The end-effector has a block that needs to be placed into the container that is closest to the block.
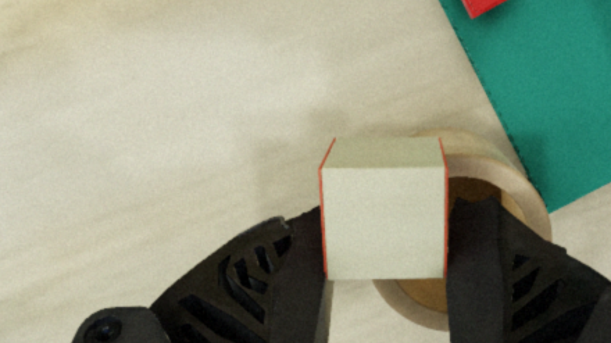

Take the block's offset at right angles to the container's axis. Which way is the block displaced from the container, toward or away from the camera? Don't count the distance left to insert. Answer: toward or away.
toward
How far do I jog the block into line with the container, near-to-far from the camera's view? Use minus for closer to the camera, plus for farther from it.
+23.2 mm
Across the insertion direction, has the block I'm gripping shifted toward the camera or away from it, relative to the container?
It has shifted toward the camera.
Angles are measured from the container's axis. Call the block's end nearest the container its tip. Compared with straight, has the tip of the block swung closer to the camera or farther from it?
closer
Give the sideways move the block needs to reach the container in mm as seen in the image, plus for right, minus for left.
+18.6 mm
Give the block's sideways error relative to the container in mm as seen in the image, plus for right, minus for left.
-18.6 mm
